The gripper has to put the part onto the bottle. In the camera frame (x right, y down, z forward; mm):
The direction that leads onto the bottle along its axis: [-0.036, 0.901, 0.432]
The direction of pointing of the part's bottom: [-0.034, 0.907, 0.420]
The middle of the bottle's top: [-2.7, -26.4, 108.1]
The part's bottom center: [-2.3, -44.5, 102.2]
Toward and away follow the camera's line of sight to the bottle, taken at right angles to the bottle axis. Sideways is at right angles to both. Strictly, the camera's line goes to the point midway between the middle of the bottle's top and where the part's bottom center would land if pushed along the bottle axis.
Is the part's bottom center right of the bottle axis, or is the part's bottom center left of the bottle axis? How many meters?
0.000 m
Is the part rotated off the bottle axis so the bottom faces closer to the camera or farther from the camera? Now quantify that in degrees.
0.7 deg closer
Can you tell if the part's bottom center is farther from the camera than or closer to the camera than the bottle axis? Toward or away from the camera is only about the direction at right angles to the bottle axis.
Farther
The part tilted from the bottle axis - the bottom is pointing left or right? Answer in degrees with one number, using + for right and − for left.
0.1
